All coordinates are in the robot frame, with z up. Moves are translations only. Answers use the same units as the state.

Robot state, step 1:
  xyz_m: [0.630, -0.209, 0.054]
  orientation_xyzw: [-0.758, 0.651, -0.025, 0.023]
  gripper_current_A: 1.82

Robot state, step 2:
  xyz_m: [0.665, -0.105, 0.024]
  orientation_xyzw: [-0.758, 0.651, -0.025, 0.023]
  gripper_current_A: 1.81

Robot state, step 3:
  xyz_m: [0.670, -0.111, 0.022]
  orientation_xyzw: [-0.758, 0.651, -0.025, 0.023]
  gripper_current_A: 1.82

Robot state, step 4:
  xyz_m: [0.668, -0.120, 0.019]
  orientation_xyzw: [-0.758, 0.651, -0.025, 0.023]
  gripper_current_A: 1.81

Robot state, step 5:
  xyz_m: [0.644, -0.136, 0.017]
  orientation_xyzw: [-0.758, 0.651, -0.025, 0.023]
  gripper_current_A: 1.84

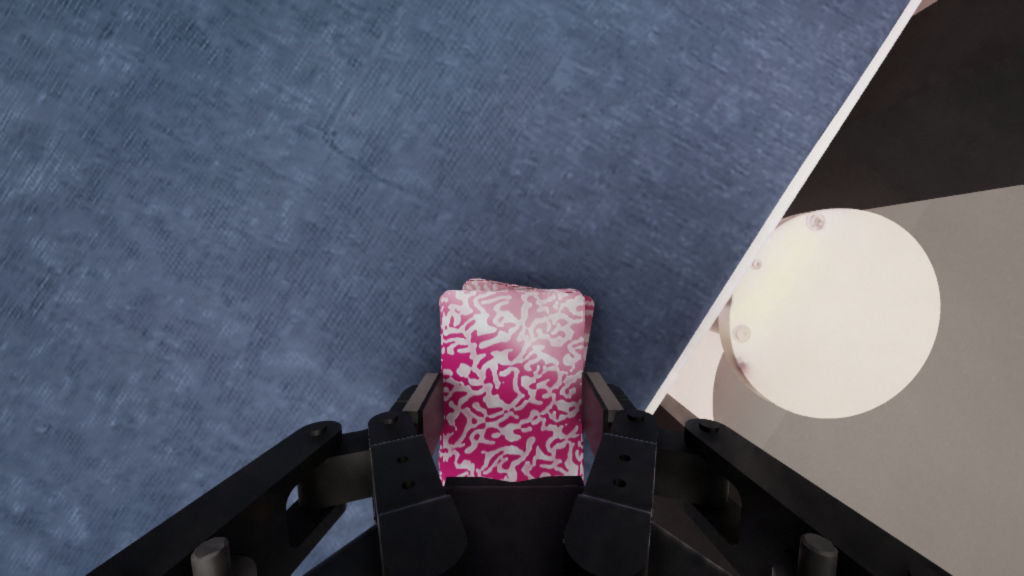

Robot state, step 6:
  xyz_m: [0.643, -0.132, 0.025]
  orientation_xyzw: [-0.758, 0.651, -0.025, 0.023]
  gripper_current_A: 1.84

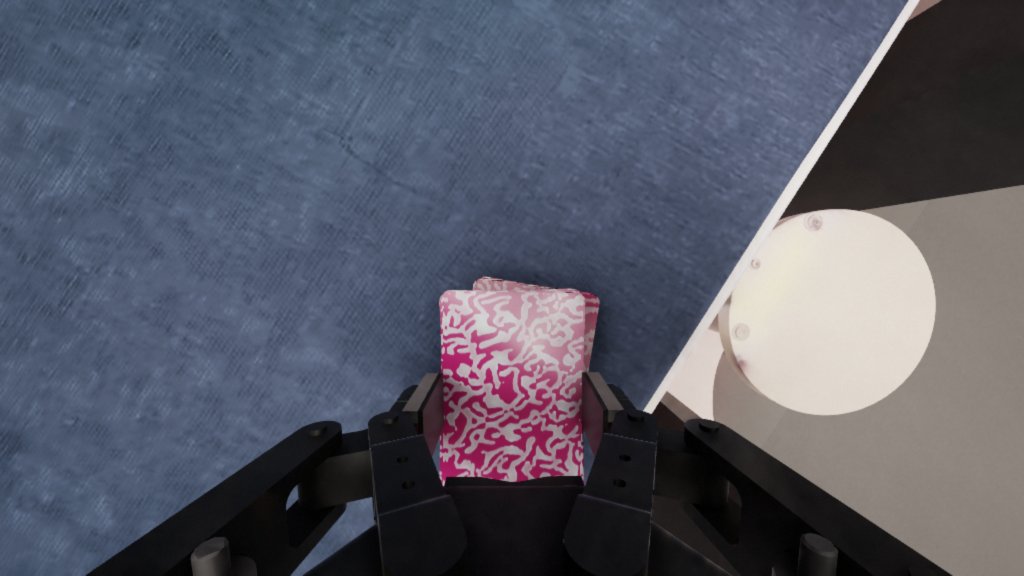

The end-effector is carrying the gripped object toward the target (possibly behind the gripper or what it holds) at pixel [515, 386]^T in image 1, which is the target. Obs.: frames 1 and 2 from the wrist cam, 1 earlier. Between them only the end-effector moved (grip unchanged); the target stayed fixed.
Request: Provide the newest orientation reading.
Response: [-0.758, 0.651, -0.025, 0.023]
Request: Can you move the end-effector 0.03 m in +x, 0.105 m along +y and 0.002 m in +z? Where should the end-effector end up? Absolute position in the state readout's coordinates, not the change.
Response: [0.673, -0.027, 0.027]
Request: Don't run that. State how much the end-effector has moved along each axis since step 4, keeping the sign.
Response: [-0.025, -0.012, 0.006]
